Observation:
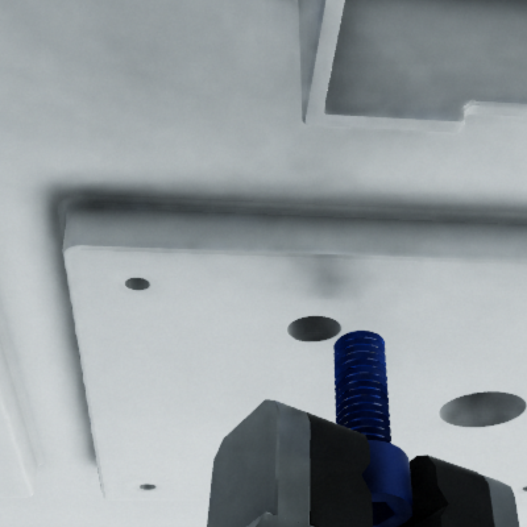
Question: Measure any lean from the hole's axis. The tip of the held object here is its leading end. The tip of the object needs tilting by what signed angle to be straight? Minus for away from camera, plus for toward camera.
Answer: +8°

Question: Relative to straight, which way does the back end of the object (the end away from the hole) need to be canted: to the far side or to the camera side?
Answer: Far side

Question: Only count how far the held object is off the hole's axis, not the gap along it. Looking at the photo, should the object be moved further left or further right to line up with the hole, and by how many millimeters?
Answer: Further left, 7 mm

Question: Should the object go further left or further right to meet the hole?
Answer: left

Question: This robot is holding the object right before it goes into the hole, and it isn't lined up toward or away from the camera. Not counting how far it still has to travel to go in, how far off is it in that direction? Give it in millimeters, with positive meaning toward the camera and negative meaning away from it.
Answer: +8 mm

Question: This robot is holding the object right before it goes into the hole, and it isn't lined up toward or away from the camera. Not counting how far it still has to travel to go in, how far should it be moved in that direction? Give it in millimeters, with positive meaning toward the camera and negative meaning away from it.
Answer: -8 mm
